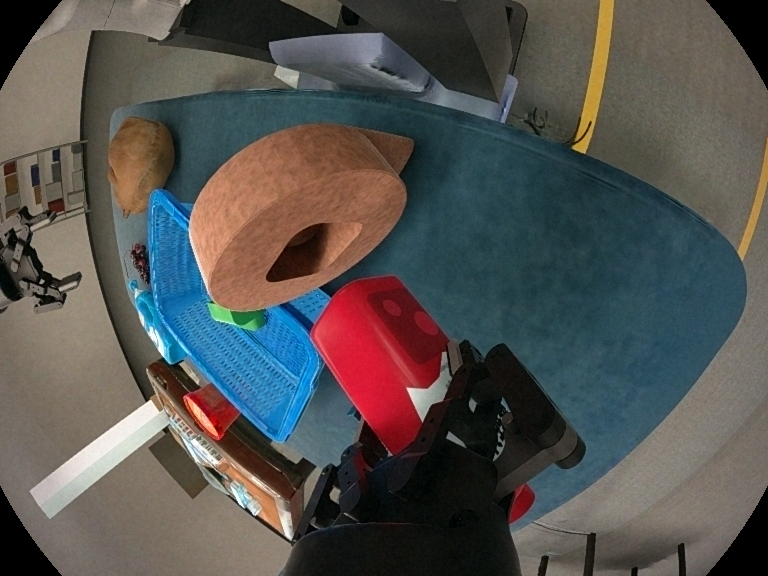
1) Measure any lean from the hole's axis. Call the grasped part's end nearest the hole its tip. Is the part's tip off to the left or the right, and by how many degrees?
The left, 4°
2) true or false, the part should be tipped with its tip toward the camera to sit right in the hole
true
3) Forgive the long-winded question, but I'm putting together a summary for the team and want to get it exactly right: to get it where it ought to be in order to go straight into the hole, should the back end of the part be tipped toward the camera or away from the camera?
Away
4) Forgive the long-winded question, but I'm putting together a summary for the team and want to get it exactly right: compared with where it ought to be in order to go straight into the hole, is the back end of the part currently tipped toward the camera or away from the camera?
Toward
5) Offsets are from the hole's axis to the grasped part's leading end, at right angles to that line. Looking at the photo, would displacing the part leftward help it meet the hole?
Yes
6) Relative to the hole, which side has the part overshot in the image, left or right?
Right
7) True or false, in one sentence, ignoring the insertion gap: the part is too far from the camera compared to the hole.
True, it is too far from the camera.
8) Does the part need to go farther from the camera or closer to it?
Closer to the camera, by 14.1 mm.
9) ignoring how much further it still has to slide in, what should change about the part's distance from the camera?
make it closer
